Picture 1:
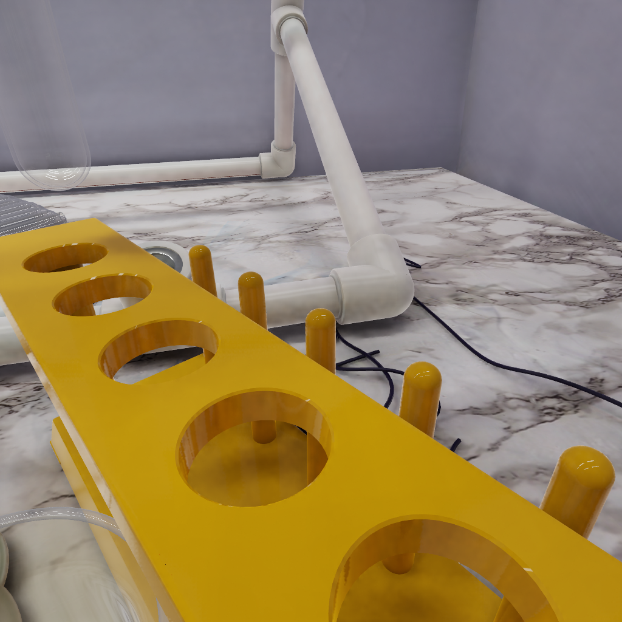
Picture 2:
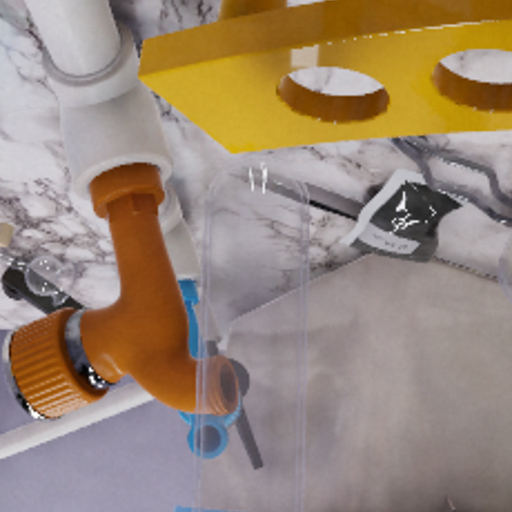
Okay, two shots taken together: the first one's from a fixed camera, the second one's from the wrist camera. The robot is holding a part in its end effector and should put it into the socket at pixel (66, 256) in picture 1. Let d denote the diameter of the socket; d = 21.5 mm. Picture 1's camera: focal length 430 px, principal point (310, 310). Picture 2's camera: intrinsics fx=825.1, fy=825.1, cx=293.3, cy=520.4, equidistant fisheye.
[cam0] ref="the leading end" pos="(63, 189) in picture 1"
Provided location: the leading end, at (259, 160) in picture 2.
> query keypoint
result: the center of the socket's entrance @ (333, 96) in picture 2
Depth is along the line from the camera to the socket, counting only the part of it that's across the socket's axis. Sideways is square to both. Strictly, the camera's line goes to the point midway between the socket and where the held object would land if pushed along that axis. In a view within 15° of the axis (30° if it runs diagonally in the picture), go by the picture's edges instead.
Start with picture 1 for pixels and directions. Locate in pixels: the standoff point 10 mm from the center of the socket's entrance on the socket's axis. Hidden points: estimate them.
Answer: (56, 223)
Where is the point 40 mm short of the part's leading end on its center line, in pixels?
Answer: (12, 29)
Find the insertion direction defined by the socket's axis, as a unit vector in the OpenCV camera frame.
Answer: [0.01, 0.87, 0.49]
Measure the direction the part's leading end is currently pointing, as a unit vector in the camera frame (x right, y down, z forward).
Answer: [-0.01, 0.82, 0.57]
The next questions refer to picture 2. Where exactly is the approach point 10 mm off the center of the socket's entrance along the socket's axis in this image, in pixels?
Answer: (328, 139)
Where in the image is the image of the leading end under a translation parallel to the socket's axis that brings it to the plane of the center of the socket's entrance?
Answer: (270, 87)
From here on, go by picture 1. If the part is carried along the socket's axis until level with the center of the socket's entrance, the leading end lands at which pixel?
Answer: (79, 241)
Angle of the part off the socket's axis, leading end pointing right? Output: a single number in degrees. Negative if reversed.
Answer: 1
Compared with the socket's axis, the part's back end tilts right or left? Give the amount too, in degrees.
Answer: Left, 1°
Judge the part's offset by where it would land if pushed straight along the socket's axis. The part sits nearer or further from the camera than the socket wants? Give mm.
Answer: Further, 12 mm.
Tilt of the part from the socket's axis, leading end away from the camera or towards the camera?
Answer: Away
